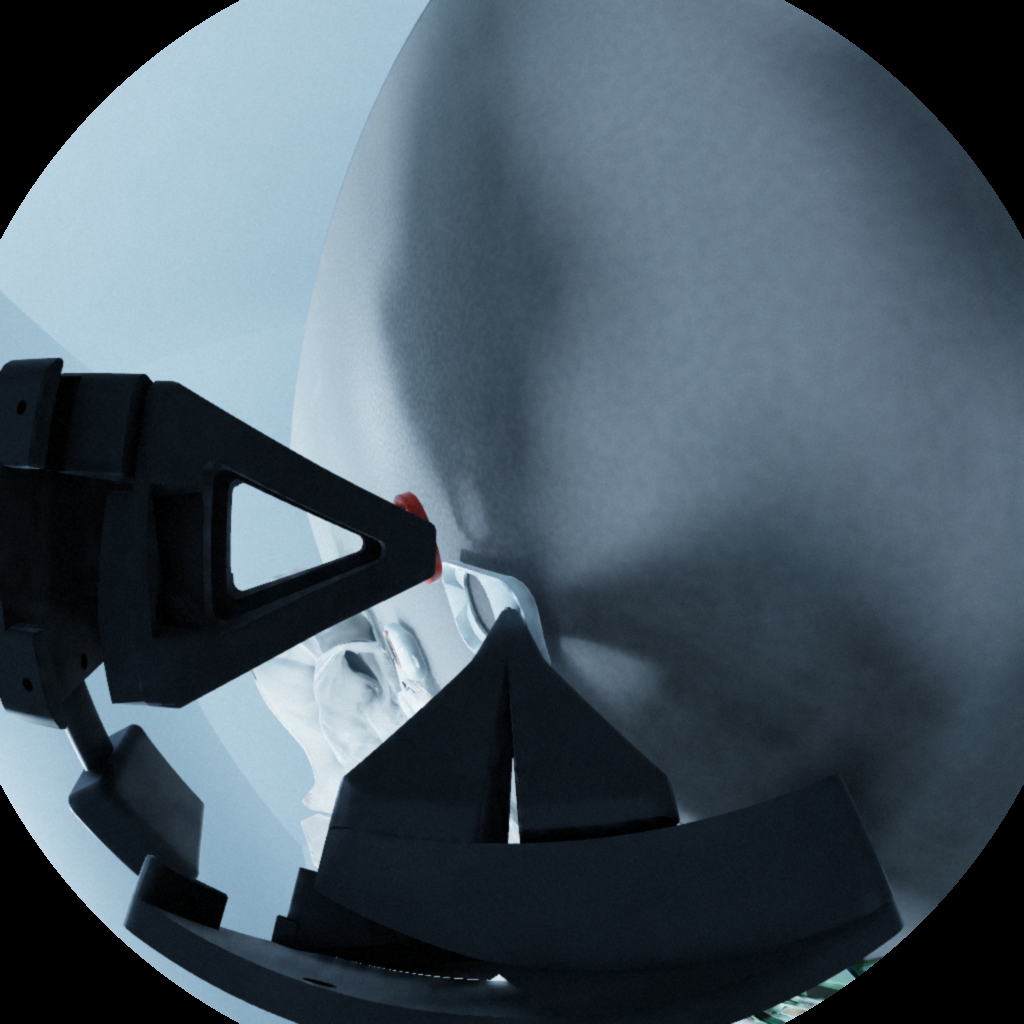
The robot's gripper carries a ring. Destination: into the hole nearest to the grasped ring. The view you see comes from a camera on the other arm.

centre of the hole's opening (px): (484, 621)
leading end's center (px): (422, 536)
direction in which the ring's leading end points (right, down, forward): [0.80, -0.31, 0.51]
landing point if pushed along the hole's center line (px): (448, 527)

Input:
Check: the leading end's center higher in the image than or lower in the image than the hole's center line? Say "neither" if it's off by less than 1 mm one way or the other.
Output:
higher

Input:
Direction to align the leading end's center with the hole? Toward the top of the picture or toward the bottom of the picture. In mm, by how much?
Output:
down, 32 mm

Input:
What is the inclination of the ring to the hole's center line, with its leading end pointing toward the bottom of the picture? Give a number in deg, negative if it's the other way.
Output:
-1.2
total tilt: 1.2 degrees
